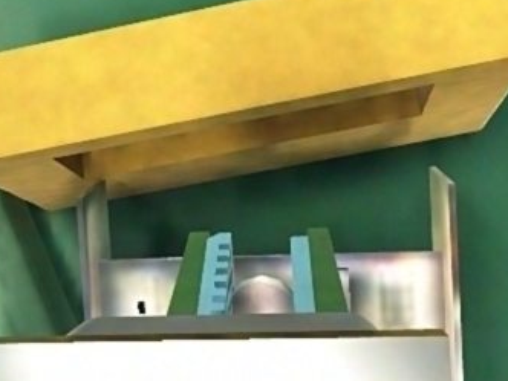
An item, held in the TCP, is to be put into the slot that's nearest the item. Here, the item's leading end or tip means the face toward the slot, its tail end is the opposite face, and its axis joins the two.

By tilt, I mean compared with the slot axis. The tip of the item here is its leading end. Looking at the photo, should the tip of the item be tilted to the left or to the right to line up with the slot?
To the left.
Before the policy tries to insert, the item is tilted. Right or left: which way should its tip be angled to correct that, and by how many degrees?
Left, 7 degrees
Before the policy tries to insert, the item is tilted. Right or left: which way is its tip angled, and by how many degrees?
Right, 7 degrees
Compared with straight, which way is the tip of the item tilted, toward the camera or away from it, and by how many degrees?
Toward the camera, 21°
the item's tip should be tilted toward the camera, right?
no
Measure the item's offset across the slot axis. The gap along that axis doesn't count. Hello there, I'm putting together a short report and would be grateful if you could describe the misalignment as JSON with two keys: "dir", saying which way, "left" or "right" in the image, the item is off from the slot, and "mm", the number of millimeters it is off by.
{"dir": "right", "mm": 1.7}
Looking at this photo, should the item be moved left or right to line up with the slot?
It should be moved left.
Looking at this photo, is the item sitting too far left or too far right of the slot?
It's sitting too far right.
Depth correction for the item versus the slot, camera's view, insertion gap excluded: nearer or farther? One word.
nearer
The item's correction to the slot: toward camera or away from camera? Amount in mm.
Toward camera, 3.2 mm.
